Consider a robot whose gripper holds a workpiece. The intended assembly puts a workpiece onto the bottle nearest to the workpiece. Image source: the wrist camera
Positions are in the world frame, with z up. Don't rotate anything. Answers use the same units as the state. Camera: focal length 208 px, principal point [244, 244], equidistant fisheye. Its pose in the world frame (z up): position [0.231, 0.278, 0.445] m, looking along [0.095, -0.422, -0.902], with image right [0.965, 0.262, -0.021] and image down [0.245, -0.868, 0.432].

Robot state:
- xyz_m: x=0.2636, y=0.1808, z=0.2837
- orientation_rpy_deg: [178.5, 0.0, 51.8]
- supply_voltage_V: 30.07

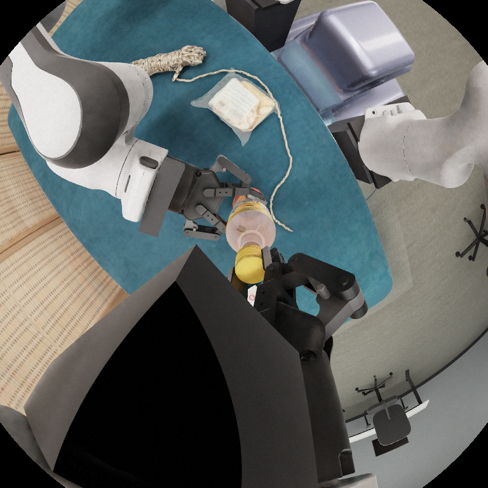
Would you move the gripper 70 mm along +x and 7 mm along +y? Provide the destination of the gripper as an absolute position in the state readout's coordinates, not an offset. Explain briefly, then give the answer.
Now at x=0.2636, y=0.1808, z=0.2837
Move by x=0.0700, y=0.0070, z=0.0000
x: 0.2636 + 0.0700 = 0.3336
y: 0.1808 + 0.0070 = 0.1878
z: 0.2837 + 0.0000 = 0.2837
=> x=0.3336, y=0.1878, z=0.2837
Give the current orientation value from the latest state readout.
[178.5, 0.0, 51.8]
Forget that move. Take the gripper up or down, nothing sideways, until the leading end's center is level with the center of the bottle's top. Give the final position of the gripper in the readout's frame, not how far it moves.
x=0.2636, y=0.1808, z=0.2545
